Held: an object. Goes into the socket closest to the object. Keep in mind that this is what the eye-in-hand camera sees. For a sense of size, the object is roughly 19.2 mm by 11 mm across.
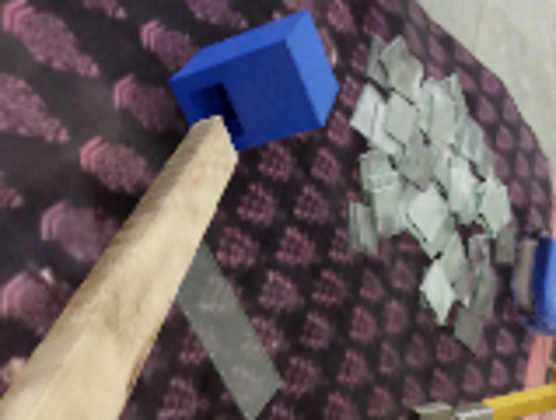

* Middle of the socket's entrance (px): (216, 114)
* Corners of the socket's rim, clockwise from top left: (187, 93), (221, 81), (245, 134), (211, 144)
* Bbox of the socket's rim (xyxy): [187, 81, 245, 144]
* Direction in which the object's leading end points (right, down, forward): [0.23, -0.39, 0.89]
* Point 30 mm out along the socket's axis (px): (192, 145)
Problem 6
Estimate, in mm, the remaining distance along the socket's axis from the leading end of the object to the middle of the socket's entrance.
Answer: Can't tell exactly from this far: about 0 to 24 mm. A closer look would settle it.
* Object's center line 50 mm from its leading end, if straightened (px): (169, 207)
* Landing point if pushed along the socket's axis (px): (230, 122)
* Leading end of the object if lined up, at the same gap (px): (202, 132)
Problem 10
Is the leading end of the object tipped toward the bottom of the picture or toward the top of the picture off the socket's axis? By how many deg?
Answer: Down, 5 deg
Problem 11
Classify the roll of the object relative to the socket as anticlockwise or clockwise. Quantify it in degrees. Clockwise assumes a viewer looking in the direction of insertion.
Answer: Clockwise, 2 deg
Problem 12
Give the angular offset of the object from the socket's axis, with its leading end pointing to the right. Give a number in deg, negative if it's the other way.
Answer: -6
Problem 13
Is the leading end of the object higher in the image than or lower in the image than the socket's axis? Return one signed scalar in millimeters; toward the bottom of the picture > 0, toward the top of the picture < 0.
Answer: 2.8
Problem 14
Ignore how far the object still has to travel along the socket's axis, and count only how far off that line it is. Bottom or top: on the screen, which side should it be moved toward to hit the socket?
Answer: top
